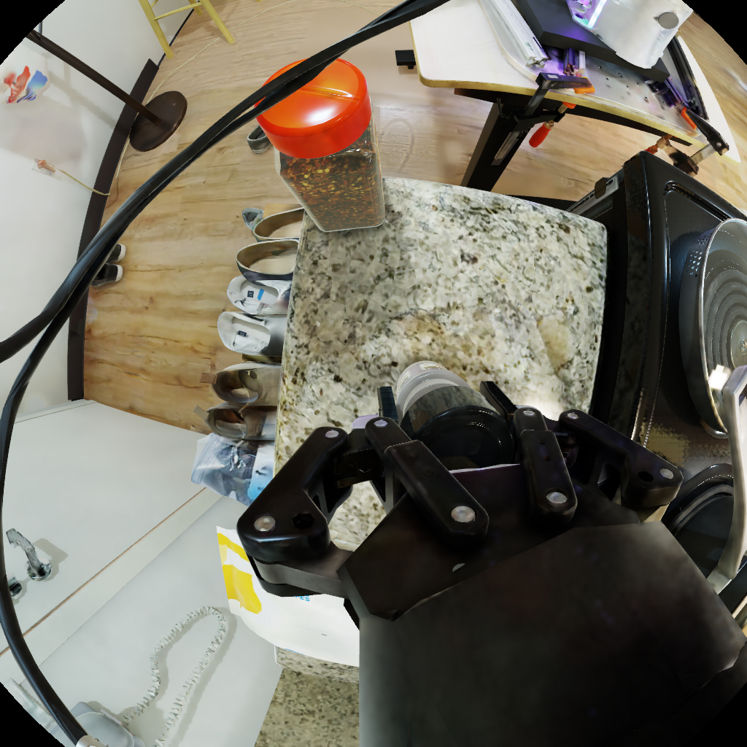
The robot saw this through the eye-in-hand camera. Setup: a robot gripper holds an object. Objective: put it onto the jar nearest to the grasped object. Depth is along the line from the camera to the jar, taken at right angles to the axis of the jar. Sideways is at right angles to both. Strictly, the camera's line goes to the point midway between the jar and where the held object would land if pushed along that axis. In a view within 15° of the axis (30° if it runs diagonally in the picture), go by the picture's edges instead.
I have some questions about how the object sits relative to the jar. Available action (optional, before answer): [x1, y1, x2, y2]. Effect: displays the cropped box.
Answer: [370, 350, 550, 530]
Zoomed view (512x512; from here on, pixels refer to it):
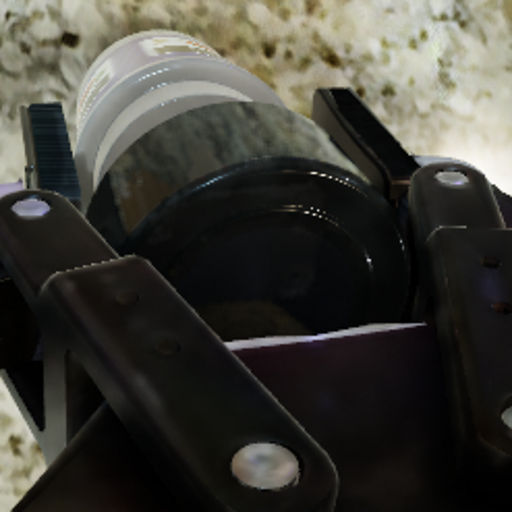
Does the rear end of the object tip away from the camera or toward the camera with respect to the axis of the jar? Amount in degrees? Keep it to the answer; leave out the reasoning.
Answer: Away, 13.8 degrees
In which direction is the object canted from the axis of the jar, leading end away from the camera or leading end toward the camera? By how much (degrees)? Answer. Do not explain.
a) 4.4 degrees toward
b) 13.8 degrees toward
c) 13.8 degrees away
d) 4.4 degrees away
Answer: b
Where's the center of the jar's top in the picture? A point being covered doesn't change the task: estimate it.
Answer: [203, 202]
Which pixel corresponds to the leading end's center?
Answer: [225, 237]
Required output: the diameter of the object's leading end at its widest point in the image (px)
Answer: 289 px
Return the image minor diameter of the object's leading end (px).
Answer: 243 px
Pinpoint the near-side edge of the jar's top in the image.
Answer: [154, 105]
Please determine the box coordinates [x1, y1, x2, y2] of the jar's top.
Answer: [94, 93, 309, 305]
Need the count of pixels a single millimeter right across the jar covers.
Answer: 5.6
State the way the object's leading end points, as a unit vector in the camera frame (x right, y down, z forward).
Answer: [-0.04, -0.31, 0.95]
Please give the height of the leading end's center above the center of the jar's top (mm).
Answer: 23 mm
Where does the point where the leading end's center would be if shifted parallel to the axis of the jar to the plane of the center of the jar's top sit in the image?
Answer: [206, 200]
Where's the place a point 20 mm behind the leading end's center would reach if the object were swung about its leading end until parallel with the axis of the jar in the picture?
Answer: [246, 278]
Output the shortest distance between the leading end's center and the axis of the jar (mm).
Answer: 1 mm
